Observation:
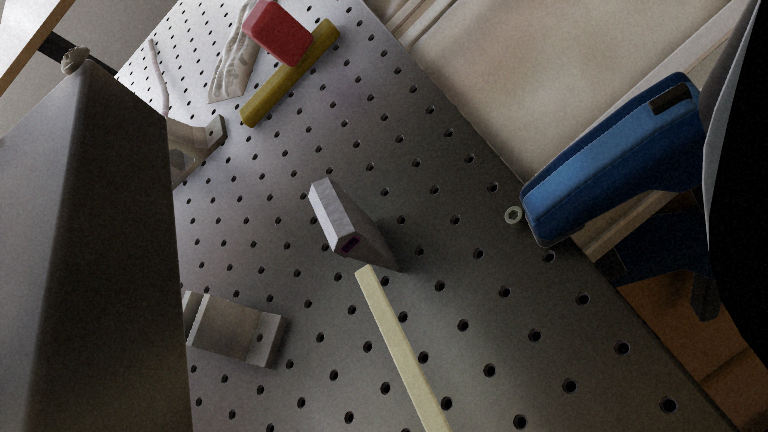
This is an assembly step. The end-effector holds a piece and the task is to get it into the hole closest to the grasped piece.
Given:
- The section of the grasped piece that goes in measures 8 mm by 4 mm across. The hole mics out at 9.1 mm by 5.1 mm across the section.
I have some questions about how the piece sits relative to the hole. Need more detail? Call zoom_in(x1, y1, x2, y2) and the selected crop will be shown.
zoom_in(280, 170, 410, 300)
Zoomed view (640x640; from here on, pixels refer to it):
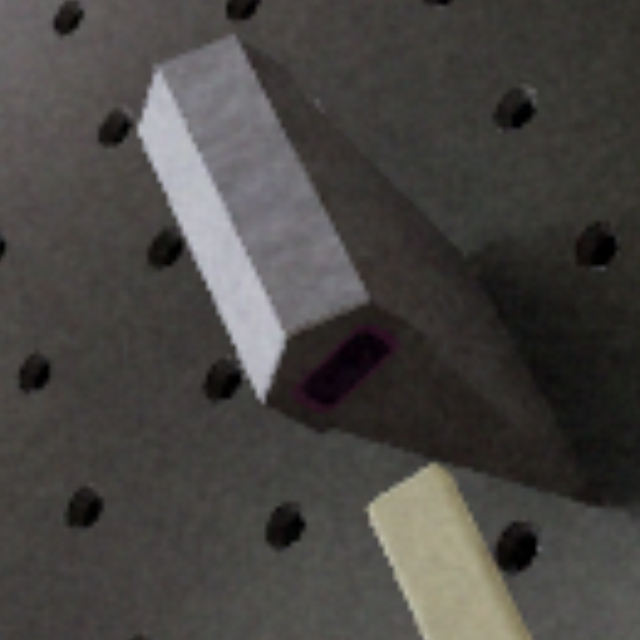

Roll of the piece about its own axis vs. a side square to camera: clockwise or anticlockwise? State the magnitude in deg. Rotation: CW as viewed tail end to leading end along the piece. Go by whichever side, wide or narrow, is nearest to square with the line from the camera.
11 degrees anticlockwise

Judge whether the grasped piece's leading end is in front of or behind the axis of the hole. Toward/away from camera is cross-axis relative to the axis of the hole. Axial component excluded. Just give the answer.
In front

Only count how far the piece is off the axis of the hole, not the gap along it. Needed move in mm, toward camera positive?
-5.2 mm

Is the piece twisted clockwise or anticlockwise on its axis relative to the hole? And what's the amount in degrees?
15 degrees clockwise

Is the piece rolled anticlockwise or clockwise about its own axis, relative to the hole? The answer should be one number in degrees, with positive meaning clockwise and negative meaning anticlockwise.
+15
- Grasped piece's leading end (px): (408, 490)
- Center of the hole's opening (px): (345, 368)
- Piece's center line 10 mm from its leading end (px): (445, 569)
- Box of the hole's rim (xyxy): [296, 328, 394, 408]
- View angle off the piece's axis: 50 degrees
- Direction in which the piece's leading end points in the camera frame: [-0.35, -0.63, 0.69]

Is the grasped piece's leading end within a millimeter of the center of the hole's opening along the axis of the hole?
No
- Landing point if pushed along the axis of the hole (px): (331, 335)
